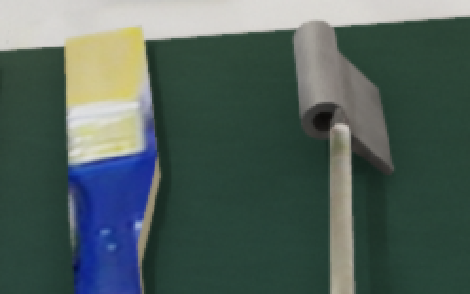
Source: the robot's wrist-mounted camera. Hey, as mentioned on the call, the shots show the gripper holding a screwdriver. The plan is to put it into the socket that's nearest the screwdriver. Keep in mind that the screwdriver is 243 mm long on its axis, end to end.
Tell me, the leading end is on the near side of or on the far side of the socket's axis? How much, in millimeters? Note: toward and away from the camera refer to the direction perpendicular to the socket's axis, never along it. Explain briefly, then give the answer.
Leading end at [339, 110], socket at [324, 121]
Gap along the axis ≈ 2.6 mm
Pushed straight in, it lands at [338, 104]
Its miss has a component of 14.5 px to the near side
Scale that way ≈ 2.66 px/mm
Offset = 14.5 / 2.66 = 5.5 mm
Answer: Near side, 5.5 mm
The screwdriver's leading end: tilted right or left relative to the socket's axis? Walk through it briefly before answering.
Leading end at [339, 110]
50 mm back along its center line: [343, 231]
If it were straight, that would be at [356, 229]
The difference has a component of 12.6 px left
At about 3.84 px/mm, that's 12.6 / 3.84 = 3.3 mm
Its rear end leans asin(3.3 / 50) = 4° that way, so its leading end points right
Answer: Right
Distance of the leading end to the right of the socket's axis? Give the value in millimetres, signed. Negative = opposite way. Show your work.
Leading end at [339, 110], socket at [324, 121]
Gap along the axis ≈ 2.6 mm
Pushed straight in, it lands at [338, 104]
Its miss has a component of 15.9 px right
Scale that way ≈ 3.35 px/mm
Offset = 15.9 / 3.35 = 4.7 mm
Answer: 4.7
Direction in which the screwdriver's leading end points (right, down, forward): [0.05, -0.78, 0.63]
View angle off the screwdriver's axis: 38 degrees
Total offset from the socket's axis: 7.2 mm
